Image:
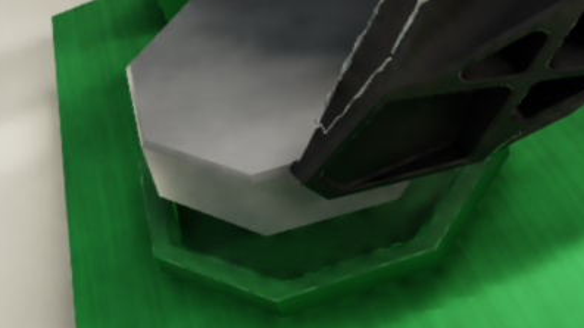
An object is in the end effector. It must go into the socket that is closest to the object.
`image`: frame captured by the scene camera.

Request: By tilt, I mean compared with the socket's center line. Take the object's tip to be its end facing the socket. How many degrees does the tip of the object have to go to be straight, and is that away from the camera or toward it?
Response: 2°, toward the camera

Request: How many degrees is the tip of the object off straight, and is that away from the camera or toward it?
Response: 2°, away from the camera

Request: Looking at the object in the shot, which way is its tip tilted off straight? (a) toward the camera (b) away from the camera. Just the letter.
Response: b

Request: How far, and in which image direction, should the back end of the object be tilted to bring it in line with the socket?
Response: 5° to the left

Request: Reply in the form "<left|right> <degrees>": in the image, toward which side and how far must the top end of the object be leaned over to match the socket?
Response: left 5

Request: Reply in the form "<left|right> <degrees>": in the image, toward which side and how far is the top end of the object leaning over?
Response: right 5
